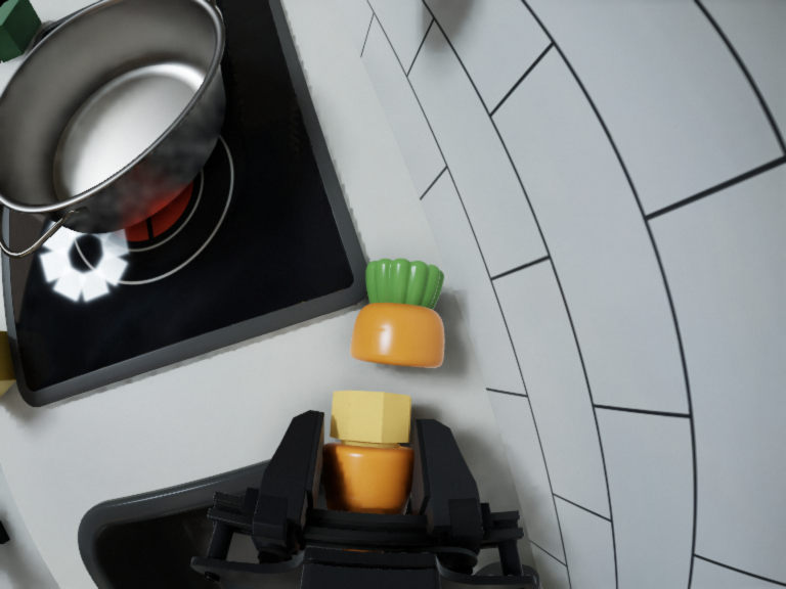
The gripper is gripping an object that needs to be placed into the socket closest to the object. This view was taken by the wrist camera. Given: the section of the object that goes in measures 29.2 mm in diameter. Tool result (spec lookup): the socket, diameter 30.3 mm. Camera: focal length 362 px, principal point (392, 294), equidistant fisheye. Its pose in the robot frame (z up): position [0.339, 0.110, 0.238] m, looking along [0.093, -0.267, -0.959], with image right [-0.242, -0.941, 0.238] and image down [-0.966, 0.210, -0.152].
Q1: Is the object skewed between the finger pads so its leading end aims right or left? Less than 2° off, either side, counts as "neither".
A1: neither
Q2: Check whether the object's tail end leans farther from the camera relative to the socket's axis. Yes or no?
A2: no
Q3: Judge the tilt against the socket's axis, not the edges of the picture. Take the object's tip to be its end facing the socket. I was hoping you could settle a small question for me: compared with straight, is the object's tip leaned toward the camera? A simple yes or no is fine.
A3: No
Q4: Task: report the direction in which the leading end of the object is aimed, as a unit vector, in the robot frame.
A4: [0.92, -0.34, -0.19]
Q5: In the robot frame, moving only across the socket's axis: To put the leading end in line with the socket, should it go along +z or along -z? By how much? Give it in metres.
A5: +z, 0.001 m
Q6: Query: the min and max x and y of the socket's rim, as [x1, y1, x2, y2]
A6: [356, 359, 435, 367]
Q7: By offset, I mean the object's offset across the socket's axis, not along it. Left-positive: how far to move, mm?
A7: -7 mm
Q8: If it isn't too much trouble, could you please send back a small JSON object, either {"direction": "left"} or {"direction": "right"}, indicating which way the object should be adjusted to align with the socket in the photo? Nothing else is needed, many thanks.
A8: {"direction": "right"}
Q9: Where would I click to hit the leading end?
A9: (373, 395)
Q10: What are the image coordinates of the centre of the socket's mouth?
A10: (395, 363)
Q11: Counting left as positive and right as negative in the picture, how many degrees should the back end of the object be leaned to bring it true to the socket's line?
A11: 2°
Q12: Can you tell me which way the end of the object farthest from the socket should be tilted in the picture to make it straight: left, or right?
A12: Left
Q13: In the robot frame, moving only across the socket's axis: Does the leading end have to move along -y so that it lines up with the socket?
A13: yes
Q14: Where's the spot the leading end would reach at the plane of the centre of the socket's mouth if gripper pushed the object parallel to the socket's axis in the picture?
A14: (376, 361)
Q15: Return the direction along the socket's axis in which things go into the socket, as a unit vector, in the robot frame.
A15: [0.94, -0.34, 0.02]
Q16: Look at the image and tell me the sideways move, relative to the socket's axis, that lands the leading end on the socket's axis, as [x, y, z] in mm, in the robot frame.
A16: [-2.6, -7.0, 0.8]
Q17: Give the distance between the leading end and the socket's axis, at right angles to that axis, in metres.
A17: 0.008 m
